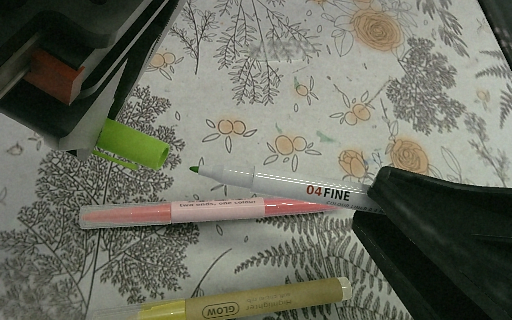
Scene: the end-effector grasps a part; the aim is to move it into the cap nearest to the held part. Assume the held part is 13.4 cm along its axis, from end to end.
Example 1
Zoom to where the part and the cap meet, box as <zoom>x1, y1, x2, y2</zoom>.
<zoom>120, 80, 290, 250</zoom>
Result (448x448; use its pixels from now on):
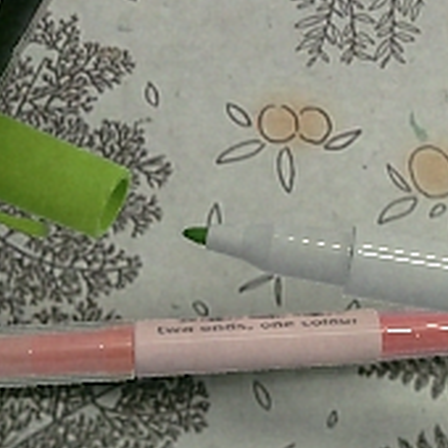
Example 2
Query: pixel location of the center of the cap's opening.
(113, 204)
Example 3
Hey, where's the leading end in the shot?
(182, 232)
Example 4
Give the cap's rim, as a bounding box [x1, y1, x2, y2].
[99, 177, 126, 231]
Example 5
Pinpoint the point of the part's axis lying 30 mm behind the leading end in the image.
(392, 268)
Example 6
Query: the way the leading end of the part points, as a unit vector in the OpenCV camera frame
[-0.98, -0.17, -0.06]
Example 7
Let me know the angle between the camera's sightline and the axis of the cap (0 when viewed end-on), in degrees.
77 deg
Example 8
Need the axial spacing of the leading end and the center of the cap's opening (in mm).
11.2 mm
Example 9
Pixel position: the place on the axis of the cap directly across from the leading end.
(185, 235)
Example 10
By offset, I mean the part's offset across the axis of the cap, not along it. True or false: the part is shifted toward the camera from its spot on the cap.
True
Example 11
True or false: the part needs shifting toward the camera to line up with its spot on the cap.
False
